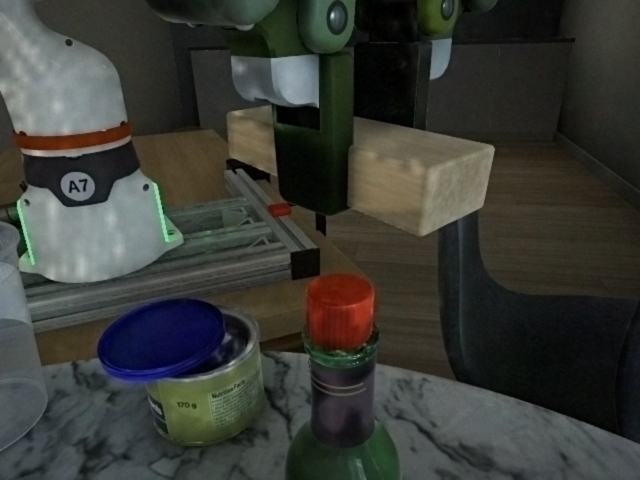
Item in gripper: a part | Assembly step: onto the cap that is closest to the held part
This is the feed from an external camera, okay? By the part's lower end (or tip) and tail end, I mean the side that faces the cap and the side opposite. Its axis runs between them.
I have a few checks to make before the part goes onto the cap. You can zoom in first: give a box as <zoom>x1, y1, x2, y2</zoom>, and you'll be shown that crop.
<zoom>140, 30, 530, 420</zoom>
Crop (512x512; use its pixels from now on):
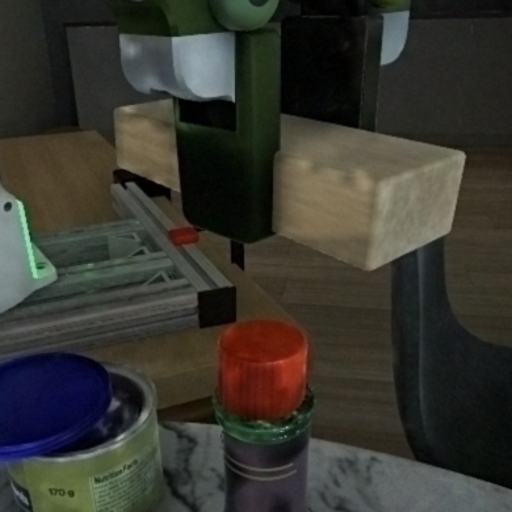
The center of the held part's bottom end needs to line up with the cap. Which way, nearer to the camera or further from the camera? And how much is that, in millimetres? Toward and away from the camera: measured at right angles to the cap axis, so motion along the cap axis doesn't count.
Further, 8.5 mm
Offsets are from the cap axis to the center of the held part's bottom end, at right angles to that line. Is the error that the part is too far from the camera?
No
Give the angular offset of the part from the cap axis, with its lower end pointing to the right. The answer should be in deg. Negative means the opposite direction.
-1
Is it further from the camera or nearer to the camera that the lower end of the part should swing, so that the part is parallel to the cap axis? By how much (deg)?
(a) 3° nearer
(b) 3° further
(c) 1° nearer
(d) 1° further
a
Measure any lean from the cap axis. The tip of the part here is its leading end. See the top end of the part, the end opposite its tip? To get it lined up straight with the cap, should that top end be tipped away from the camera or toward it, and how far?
Away from the camera, 3 degrees.
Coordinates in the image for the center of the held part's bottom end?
(262, 199)
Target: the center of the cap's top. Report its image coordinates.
(262, 339)
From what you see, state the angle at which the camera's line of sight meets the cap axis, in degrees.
59°
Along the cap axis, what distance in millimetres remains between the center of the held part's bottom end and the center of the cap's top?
39.6 mm
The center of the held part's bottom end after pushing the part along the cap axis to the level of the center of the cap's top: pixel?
(263, 356)
